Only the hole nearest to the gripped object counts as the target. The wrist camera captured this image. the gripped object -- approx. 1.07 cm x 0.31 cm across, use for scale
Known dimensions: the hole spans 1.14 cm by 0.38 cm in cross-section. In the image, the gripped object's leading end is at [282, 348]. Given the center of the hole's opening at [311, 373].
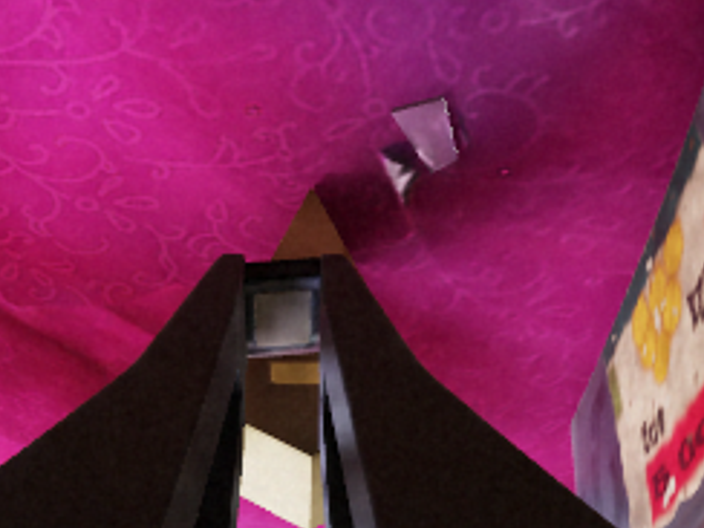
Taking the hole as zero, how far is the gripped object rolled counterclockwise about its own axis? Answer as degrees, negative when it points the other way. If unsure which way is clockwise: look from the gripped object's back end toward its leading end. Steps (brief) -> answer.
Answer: Across its leading end, its midline runs from [242, 351] to [322, 344]
Matched to the hole, that would run from [242, 347] to [322, 348]
So it's rolled about 7° counterclockwise
Answer: 7

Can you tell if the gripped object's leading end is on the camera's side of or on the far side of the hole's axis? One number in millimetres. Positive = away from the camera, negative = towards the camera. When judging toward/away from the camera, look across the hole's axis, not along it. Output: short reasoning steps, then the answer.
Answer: Leading end at [282, 348], hole at [311, 373]
Gap along the axis ≈ 8.9 mm
Pushed straight in, it lands at [283, 385]
Its miss has a component of 12.4 px towards the camera
Scale that way ≈ 5.63 px/mm
Offset = 12.4 / 5.63 = 2.2 mm
Answer: -2.2

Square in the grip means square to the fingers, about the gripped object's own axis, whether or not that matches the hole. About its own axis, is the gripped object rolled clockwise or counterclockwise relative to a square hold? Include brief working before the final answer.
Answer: Across its leading end, its midline runs from [242, 351] to [322, 344]
Square in the fingers, that would run from [242, 347] to [322, 348]
So it's rolled about 7° counterclockwise
Answer: counterclockwise

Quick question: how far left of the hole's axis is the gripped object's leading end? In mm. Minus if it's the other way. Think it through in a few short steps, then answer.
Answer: Leading end at [282, 348], hole at [311, 373]
Gap along the axis ≈ 8.9 mm
Pushed straight in, it lands at [283, 385]
Its miss has a component of 28.5 px left
Scale that way ≈ 7.12 px/mm
Offset = 28.5 / 7.12 = 4.0 mm
Answer: 4.0

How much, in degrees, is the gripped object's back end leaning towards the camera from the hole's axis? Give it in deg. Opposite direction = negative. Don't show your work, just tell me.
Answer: -1

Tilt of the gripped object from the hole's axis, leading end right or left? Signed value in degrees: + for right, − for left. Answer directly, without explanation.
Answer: 0
